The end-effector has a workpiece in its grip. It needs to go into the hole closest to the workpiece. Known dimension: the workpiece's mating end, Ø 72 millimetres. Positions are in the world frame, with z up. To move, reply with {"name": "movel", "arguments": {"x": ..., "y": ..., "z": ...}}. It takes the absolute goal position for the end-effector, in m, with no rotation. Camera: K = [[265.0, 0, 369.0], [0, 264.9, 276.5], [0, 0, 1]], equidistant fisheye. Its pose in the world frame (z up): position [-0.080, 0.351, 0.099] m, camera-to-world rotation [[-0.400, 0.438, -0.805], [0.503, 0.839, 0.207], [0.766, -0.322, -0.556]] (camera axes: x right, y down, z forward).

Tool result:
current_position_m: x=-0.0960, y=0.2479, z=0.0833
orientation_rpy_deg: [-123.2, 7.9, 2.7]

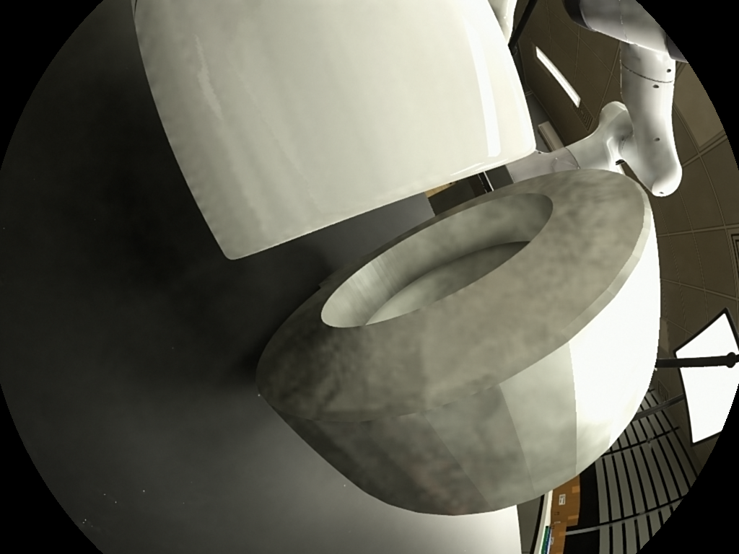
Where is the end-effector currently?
x=-0.0960, y=0.2479, z=0.0833
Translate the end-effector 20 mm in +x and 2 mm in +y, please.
{"name": "movel", "arguments": {"x": -0.0760, "y": 0.2499, "z": 0.0833}}
